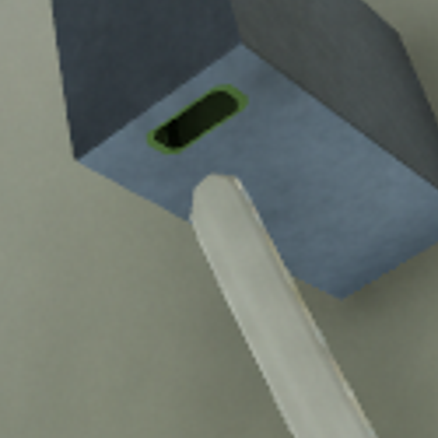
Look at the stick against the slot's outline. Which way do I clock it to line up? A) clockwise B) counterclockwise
A

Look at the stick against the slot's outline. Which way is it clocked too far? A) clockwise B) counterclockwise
B

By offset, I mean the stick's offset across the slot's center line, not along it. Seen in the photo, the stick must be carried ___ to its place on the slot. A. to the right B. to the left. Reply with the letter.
A

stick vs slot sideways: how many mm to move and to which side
1 mm, right

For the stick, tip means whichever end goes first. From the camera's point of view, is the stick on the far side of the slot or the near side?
The near side

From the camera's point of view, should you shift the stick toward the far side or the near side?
The far side

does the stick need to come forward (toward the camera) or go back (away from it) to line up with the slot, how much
back, 3 mm

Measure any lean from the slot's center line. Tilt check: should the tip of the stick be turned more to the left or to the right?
right
